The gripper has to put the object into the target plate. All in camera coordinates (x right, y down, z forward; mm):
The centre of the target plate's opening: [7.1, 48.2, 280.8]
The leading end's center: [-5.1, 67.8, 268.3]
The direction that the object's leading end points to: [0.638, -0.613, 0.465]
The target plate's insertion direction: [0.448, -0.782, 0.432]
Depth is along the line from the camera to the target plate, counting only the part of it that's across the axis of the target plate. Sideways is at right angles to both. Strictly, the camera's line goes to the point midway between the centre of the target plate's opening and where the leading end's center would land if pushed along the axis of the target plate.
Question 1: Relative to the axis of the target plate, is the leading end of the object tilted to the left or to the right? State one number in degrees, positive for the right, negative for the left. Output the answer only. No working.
14

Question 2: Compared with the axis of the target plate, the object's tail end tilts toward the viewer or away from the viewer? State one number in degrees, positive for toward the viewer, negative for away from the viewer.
5

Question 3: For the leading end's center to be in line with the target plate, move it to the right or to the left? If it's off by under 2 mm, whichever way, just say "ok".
ok

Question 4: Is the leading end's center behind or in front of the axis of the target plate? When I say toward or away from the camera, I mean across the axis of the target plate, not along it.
In front
